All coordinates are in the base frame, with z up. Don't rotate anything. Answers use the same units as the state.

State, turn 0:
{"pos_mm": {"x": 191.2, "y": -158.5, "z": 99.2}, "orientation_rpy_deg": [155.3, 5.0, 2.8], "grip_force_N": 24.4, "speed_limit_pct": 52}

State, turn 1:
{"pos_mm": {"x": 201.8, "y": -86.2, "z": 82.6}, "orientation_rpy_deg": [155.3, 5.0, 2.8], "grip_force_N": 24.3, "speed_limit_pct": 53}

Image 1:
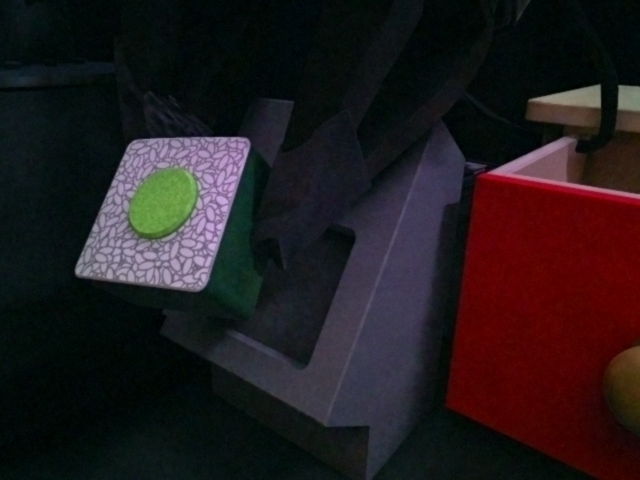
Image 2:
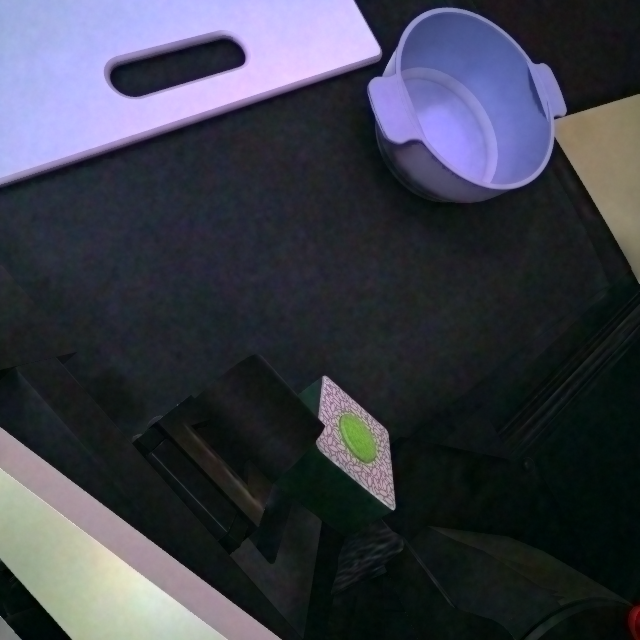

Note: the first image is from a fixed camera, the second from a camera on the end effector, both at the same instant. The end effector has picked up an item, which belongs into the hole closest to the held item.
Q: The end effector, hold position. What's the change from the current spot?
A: {"x": 0.0, "y": 0.0, "z": 0.0}
